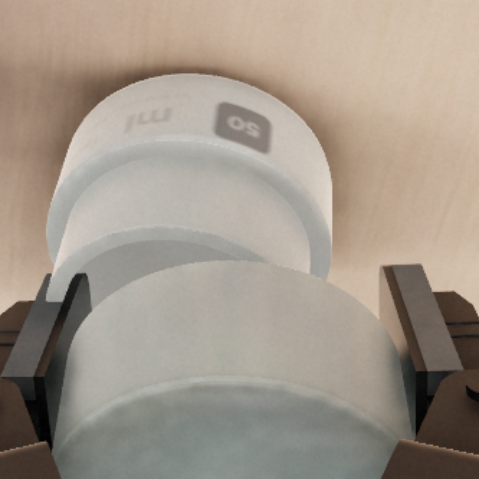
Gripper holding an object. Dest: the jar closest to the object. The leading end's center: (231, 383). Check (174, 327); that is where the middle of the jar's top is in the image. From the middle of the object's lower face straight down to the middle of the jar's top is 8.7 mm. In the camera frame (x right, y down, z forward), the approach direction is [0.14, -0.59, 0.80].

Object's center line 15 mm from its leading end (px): (231, 460)
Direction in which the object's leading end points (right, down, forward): [0.07, -0.59, 0.81]
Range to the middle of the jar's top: 18.3 cm
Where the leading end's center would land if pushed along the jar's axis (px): (235, 342)
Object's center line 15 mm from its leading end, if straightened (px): (224, 460)
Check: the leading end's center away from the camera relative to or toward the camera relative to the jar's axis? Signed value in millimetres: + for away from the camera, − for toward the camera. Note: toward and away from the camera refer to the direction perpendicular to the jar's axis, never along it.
1.7
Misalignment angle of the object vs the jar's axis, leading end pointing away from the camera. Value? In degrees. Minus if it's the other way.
0.6
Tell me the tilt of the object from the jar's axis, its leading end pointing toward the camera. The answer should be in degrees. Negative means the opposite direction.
-0.6
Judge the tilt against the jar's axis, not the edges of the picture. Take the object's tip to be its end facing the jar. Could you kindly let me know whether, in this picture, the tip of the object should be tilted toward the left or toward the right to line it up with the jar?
The tip should be tilted toward the right.
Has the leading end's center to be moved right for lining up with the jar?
No
